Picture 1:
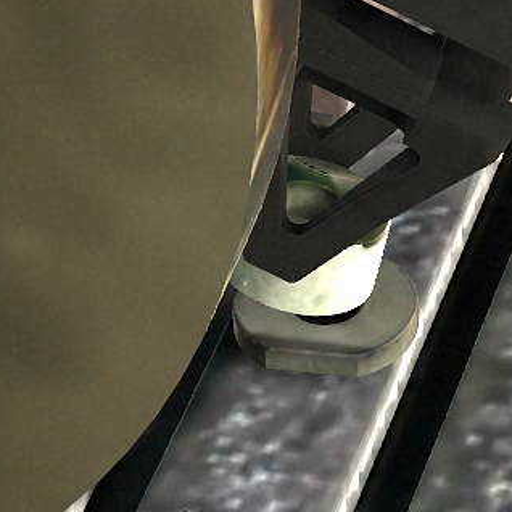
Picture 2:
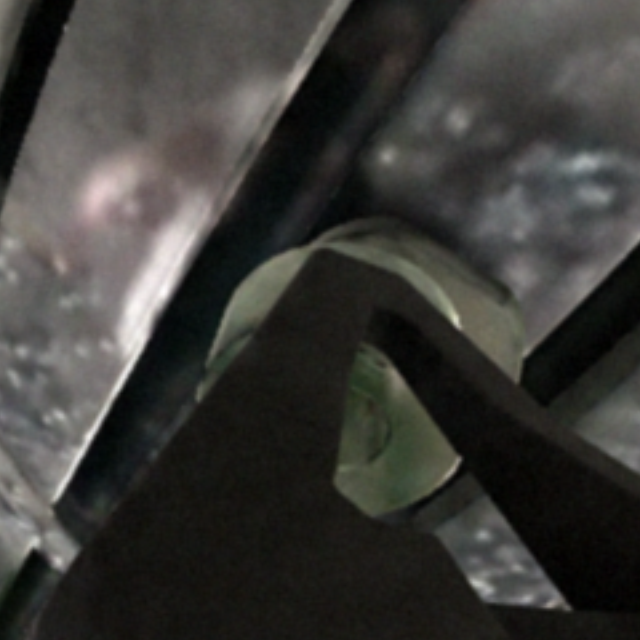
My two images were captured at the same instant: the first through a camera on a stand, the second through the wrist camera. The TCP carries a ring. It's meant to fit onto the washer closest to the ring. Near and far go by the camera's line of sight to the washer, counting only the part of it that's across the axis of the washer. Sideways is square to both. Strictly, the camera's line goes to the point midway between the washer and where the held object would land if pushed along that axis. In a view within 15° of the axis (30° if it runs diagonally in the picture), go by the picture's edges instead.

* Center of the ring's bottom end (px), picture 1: [293, 268]
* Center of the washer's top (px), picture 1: [325, 301]
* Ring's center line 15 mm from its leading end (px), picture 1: [306, 219]
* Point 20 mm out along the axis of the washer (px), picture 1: [322, 237]
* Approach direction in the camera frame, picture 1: [0.03, 0.79, 0.61]
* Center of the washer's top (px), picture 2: [391, 349]
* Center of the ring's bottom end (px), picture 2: [341, 347]
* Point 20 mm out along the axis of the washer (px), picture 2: [356, 420]
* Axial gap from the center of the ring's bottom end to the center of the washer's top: 8.5 mm
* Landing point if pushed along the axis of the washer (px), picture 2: [357, 321]
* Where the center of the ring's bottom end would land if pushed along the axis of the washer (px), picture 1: [295, 295]

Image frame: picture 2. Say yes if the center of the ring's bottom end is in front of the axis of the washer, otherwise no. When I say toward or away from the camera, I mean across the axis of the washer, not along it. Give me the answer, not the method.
Yes

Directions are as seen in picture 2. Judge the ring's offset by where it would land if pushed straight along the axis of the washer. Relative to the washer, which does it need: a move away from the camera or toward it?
away

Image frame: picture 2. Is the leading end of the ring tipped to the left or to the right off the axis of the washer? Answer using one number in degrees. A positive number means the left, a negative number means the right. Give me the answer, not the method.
14

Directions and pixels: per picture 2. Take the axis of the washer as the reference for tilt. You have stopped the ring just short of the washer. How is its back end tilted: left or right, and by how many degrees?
Right, 14°

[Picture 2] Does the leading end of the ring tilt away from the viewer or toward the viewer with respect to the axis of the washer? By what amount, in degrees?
6° away

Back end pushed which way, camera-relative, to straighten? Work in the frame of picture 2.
Away from the camera.
